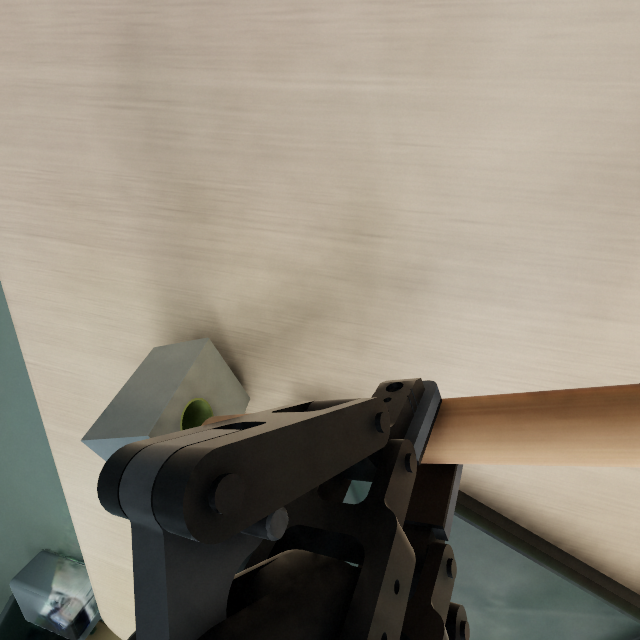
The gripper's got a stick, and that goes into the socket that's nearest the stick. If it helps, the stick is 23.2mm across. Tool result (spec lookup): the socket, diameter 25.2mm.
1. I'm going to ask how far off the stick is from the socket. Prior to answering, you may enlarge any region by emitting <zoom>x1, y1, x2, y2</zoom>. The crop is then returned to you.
<zoom>140, 370, 290, 520</zoom>
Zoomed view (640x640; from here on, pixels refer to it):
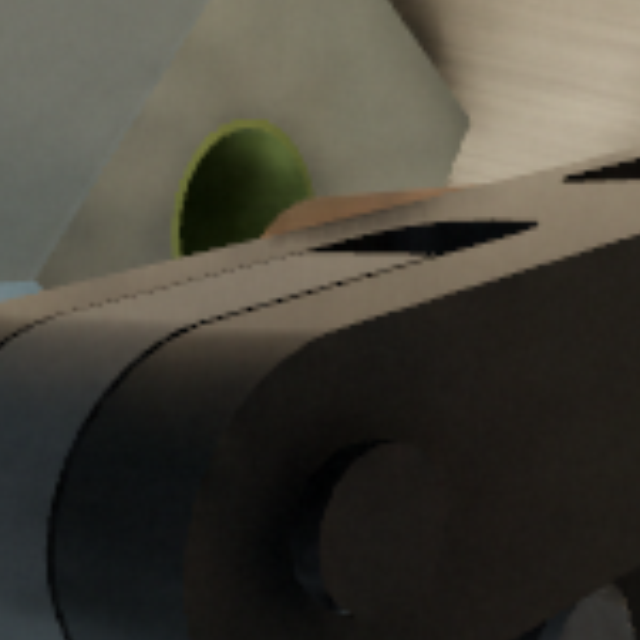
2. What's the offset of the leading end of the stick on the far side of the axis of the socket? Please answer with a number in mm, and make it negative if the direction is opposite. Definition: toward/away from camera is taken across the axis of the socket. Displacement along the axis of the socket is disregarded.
5.6
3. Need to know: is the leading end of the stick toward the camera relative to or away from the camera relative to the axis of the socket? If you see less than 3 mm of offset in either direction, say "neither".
Away
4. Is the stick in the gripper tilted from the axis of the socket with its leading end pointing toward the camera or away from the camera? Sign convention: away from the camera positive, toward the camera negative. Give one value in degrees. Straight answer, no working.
12
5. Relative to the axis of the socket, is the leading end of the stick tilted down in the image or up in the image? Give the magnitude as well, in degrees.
Up, 1°
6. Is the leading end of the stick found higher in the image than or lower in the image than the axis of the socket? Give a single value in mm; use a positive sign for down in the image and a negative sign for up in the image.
8.6
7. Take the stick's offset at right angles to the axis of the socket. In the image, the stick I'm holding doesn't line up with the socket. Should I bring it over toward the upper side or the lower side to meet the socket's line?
upper
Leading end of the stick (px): [313, 286]
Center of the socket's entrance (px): [248, 224]
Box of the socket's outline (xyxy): [179, 128, 309, 325]
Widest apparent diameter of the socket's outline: 197 px
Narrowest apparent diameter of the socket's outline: 129 px
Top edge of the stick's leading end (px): [315, 196]
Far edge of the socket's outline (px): [309, 222]
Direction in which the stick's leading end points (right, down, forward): [-0.83, 0.20, 0.52]
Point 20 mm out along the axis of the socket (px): [373, 214]
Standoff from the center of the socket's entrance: 6.3 mm
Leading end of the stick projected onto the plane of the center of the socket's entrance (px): [274, 289]
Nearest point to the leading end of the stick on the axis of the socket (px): [286, 221]
